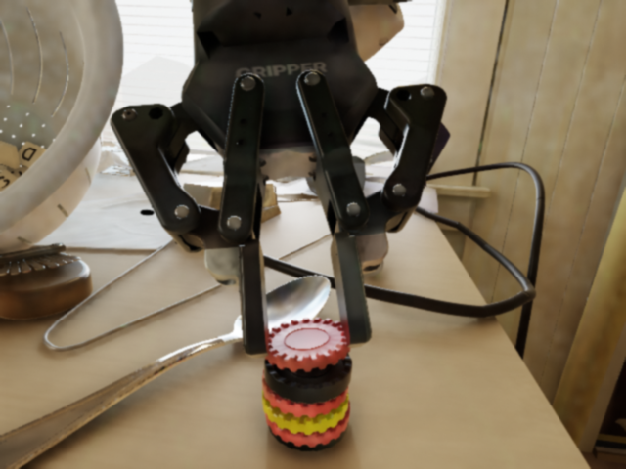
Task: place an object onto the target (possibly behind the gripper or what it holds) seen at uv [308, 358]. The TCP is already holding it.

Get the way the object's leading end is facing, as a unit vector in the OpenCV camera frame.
[0.08, 0.98, 0.20]
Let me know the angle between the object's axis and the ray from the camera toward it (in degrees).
62°
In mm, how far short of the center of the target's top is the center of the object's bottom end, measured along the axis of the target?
2.6 mm
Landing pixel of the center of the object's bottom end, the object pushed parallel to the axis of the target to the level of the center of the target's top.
[307, 354]
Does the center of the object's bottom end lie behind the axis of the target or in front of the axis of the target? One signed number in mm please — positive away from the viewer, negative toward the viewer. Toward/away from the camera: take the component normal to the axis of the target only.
+2.5
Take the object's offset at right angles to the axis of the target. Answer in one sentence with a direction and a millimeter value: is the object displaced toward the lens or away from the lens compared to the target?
It is displaced 2.5 mm away from the lens.
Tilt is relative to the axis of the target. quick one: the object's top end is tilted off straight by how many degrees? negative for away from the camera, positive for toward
-6°
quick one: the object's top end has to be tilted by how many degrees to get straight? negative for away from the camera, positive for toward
+6°
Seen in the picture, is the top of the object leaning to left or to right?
left
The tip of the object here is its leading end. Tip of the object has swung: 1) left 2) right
2
